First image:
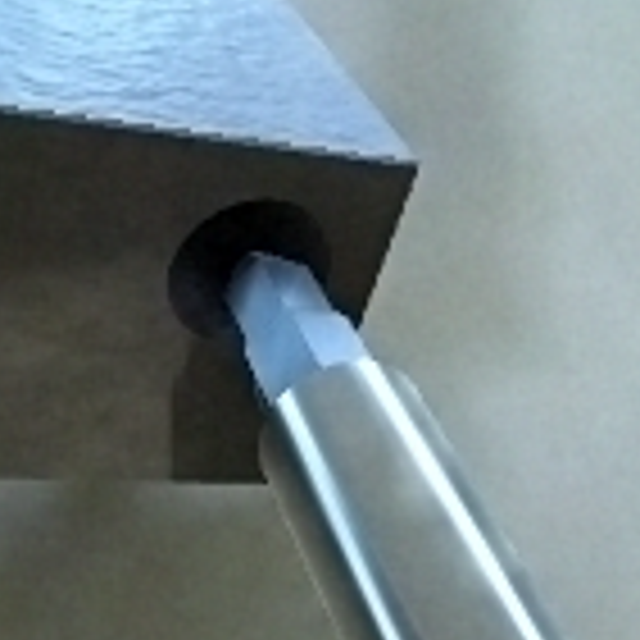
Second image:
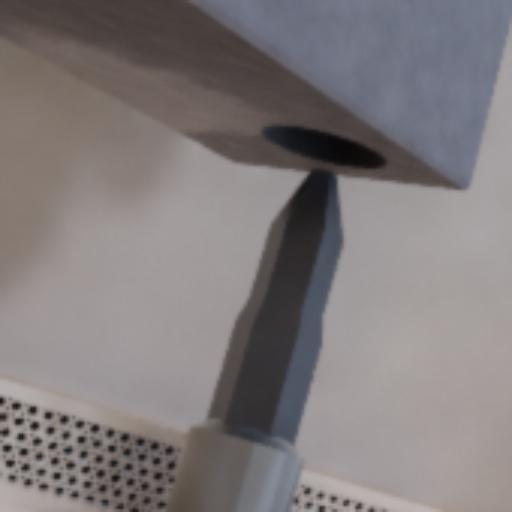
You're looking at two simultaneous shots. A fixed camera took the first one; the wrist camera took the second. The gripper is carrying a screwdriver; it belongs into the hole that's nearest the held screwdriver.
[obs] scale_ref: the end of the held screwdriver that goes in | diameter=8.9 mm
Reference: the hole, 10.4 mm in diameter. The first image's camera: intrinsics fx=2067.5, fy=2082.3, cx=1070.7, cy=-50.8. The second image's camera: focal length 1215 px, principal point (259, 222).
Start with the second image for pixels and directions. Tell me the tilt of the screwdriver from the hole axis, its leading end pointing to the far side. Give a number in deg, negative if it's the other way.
5
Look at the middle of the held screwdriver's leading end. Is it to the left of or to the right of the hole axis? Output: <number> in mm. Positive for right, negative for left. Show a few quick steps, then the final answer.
Leading end at (324, 173), hole at (323, 147)
Gap along the axis ≈ 2.4 mm
Pushed straight in, it lands at (331, 144)
Its miss has a component of 7.6 px right
Scale that way ≈ 12.66 px/mm
Offset = 7.6 / 12.66 = 0.6 mm
So: 0.6
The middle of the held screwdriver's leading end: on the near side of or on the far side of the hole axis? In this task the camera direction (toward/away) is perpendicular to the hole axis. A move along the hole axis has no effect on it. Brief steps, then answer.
The second image: leading end at (324, 173), hole at (323, 147)
The first image: leading end at (252, 265), hole at (251, 271)
Let g be the gap along the axis, d the offset away from the second image's camera, and s the offset to the right in the second image
s ≈ 0.6 mm
In the second image it looks 1.9 mm out along the axis: 0.98 g + 0.22 d = 1.9
In the first image it looks -0.3 mm out along the axis: 0.56 g + 0.82 d - 0.15 s = -0.3
Solving: g = 2.4 mm, d = -1.9 mm
So: Near side
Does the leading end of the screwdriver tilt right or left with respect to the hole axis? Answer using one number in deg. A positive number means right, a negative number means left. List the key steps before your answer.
Leading end at (324, 173)
20 mm back along its center line: (252, 422)
If it were straight, that would be at (257, 424)
The difference has a component of 4.7 px left
At about 13.37 px/mm, that's 4.7 / 13.37 = 0.4 mm
Its back end leans asin(0.4 / 20) = 1° that way, so its leading end points right
So: 1
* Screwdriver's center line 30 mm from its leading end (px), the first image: (384, 512)
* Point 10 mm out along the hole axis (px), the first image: (300, 348)
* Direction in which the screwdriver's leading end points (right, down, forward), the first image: [-0.54, -0.31, 0.78]
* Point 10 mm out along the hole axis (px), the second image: (291, 267)
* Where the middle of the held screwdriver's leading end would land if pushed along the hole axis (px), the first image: (241, 247)
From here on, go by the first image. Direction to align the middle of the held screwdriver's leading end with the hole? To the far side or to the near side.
Far side
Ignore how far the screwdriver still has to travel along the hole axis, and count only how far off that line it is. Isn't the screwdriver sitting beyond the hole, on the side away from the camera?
No
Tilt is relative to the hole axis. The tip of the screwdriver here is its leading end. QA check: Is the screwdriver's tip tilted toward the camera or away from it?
The tip is tilted 5° away from the camera.
